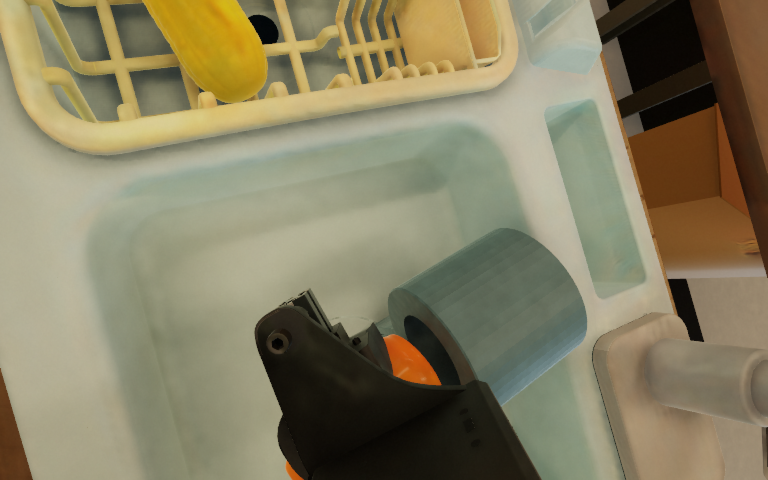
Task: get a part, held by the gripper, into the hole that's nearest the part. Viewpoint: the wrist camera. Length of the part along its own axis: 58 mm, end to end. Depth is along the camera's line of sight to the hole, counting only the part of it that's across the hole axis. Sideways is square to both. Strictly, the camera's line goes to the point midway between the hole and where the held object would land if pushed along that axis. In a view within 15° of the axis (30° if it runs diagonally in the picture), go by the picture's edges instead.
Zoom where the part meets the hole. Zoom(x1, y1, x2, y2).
zoom(230, 160, 550, 480)
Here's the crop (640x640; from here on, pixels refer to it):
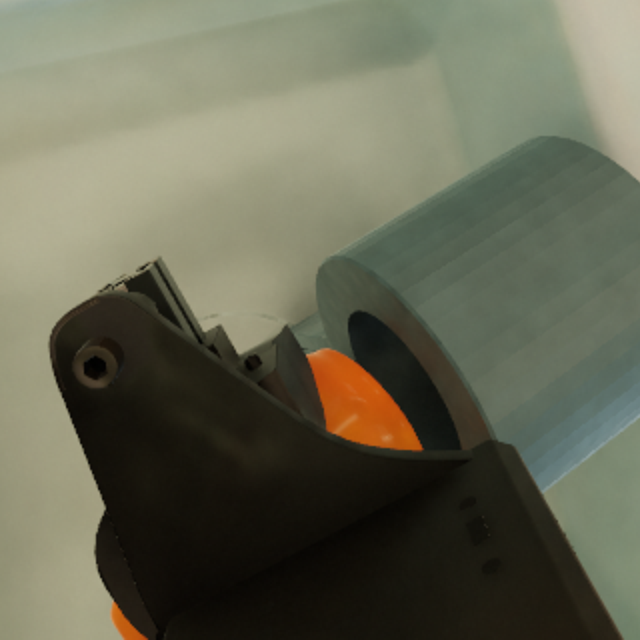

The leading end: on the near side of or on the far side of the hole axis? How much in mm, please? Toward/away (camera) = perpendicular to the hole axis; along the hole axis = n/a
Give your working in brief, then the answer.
Leading end at [373, 408], hole at [401, 391]
Gap along the axis ≈ 6.0 mm
Pushed straight in, it lands at [398, 392]
Its miss has a component of 3.2 px to the far side
Scale that way ≈ 1.66 px/mm
Offset = 3.2 / 1.66 = 1.9 mm
Answer: 1.9 mm to the far side

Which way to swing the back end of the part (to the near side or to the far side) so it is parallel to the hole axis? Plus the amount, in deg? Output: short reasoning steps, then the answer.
If it were straight, the part would be seen about 73° from end-on
It's seen about 71° from end-on
Its back end leans 73 - 71 = 2° to the near side, so its leading end points to the far side
Answer: 2° to the far side
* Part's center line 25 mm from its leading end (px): [274, 498]
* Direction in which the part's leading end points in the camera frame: [0.74, -0.52, 0.42]
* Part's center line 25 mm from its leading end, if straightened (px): [263, 483]
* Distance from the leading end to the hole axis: 2.0 mm
